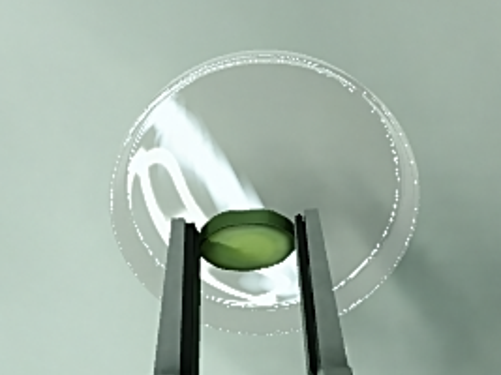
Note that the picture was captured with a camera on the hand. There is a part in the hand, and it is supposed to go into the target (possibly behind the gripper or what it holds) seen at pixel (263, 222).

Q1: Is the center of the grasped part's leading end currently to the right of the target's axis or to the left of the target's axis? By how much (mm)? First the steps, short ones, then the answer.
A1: Leading end at (247, 235), target at (263, 222)
Gap along the axis ≈ 7.6 mm
Pushed straight in, it lands at (247, 224)
Its miss has a component of 16.1 px left
Scale that way ≈ 2.9 px/mm
Offset = 16.1 / 2.9 = 5.6 mm
Final answer: Left, 5.6 mm

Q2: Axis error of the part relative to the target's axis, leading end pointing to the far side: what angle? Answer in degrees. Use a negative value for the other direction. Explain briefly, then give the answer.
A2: If it were straight, the part would be seen about 30° from end-on
It's seen about 58° from end-on
Its tail end leans 58 - 30 = 28° to the far side, so its leading end points to the near side
Final answer: -28

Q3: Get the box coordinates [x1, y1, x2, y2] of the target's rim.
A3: [113, 64, 413, 331]

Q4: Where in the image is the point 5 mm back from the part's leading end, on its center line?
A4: (247, 249)

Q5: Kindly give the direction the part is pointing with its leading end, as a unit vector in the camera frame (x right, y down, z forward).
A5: [-0.03, -0.85, 0.52]

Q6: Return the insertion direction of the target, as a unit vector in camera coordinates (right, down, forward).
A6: [0.00, -0.51, 0.86]

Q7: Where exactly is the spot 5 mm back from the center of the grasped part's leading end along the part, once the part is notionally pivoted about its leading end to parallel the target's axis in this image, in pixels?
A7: (247, 243)
